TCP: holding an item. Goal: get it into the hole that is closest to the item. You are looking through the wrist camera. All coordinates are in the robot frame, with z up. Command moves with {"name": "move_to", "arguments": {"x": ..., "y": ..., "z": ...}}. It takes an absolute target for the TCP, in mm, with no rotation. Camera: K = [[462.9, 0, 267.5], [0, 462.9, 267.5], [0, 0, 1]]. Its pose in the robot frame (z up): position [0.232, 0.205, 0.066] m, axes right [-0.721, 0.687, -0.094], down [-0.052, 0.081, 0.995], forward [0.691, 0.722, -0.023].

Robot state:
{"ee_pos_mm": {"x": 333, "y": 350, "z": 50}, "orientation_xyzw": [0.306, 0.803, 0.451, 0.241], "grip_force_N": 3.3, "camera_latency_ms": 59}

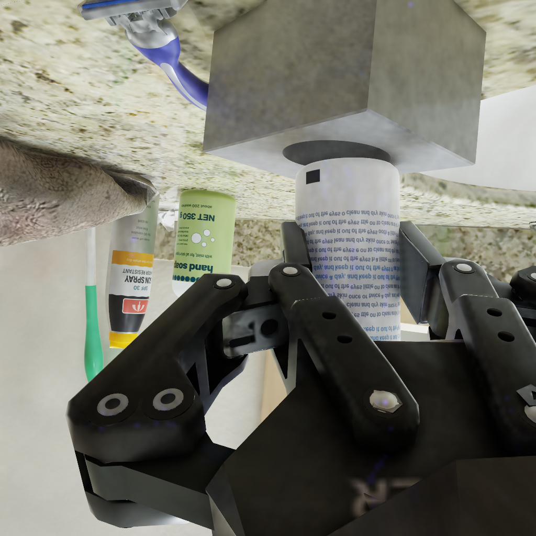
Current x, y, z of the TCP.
{"x": 333, "y": 350, "z": 50}

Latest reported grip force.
3.3 N
